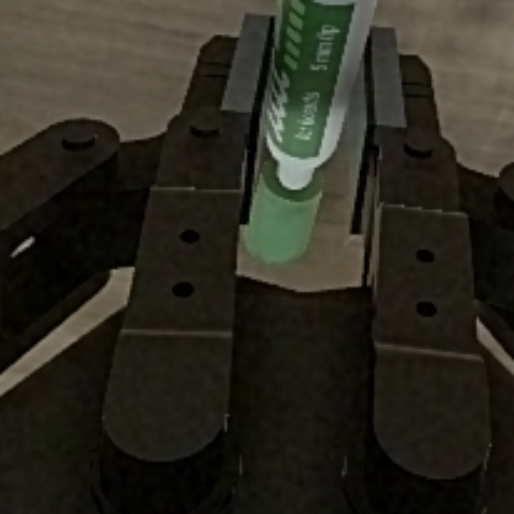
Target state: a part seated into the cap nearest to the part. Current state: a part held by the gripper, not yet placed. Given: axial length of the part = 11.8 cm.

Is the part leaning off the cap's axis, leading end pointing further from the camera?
yes
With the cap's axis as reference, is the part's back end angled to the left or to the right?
left
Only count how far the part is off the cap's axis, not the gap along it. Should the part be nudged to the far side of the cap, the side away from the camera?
Yes
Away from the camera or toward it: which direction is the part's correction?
Away from the camera.
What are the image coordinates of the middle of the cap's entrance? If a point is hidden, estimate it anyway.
(293, 176)
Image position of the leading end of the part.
(289, 186)
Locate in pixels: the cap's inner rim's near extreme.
(289, 190)
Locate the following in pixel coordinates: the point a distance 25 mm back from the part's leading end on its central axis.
(296, 143)
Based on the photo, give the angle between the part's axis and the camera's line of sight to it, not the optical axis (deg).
21
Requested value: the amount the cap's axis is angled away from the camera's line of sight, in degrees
43
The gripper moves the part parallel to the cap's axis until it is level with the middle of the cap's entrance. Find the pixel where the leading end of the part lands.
(287, 192)
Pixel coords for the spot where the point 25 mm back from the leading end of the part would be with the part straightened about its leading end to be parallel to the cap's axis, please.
(311, 111)
